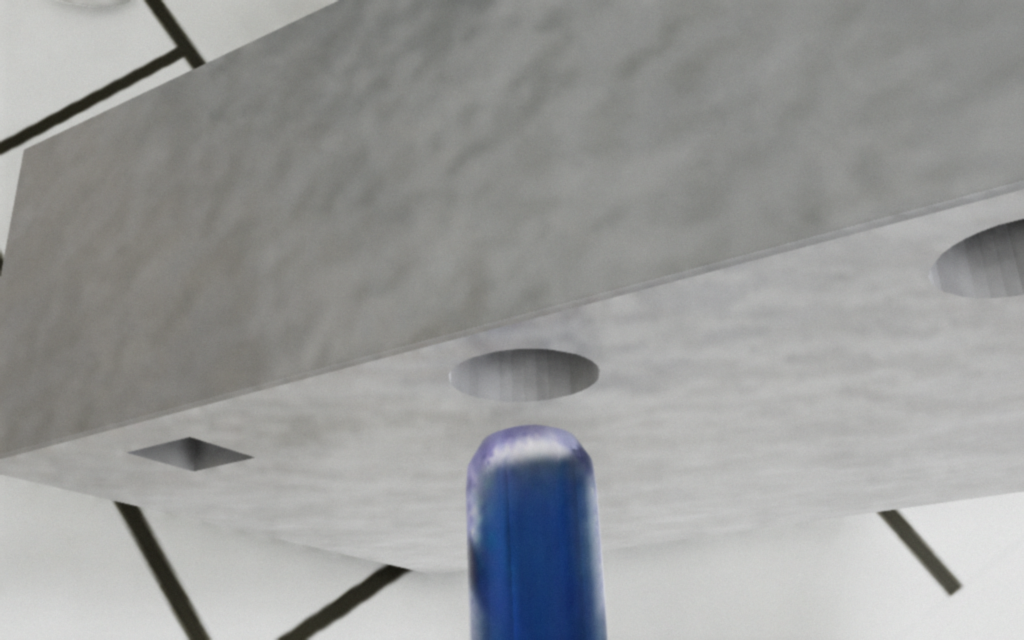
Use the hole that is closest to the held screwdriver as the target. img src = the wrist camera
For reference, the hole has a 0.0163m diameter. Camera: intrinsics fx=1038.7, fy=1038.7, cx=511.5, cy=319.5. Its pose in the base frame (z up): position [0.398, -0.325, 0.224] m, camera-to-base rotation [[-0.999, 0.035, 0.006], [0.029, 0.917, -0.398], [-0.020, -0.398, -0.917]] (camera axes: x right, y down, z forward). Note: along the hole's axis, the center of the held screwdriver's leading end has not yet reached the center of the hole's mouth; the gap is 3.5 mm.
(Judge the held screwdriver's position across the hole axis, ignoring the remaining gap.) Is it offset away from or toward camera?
Away
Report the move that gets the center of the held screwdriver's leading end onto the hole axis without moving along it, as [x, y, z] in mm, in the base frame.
[0.3, 0.0, 9.1]
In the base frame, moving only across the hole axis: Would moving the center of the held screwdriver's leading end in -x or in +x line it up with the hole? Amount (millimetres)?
0.3 mm +x
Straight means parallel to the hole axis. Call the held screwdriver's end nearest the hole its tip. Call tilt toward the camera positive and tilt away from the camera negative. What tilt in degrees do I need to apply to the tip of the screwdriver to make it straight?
+4°
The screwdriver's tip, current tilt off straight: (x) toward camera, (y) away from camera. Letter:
y
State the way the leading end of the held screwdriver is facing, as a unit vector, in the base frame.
[0.01, -1.00, -0.07]
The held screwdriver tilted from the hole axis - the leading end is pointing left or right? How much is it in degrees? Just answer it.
1 deg left
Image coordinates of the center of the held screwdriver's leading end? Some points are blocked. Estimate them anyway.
(528,433)
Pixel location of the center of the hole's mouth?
(524,377)
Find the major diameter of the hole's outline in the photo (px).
150
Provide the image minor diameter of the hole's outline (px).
53
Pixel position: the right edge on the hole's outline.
(600,374)
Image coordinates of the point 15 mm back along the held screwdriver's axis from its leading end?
(535,564)
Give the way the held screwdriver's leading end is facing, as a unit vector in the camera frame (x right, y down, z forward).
[-0.04, -0.89, 0.46]
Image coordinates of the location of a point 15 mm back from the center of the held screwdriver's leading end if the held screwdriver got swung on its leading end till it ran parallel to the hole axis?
(533,566)
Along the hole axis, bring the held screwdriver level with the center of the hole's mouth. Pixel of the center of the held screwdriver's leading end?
(527,404)
